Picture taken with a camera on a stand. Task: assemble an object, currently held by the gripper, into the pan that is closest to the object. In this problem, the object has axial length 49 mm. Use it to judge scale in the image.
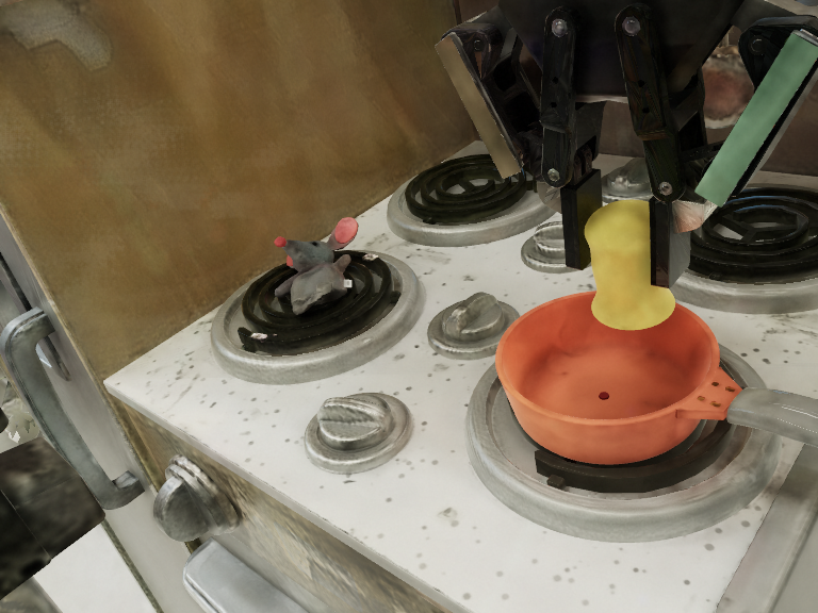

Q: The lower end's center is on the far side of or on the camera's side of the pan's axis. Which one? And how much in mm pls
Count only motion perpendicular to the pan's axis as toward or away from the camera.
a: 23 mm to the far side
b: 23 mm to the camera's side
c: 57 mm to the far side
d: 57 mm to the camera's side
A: a
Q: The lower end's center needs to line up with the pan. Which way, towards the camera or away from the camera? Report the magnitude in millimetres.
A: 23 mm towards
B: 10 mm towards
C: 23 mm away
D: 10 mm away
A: A
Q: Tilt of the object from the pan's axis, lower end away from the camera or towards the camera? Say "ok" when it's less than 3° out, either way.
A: Away
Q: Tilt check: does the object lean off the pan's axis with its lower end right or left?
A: Right
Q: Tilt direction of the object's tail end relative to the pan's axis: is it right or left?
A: Left
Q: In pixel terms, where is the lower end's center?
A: [632, 305]
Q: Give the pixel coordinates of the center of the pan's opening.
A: [602, 350]
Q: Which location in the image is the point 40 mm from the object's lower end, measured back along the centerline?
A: [626, 226]
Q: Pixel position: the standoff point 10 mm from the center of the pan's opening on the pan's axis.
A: [601, 330]
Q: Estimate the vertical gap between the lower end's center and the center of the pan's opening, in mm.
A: 6 mm
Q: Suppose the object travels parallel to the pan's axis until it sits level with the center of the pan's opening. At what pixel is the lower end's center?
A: [633, 317]
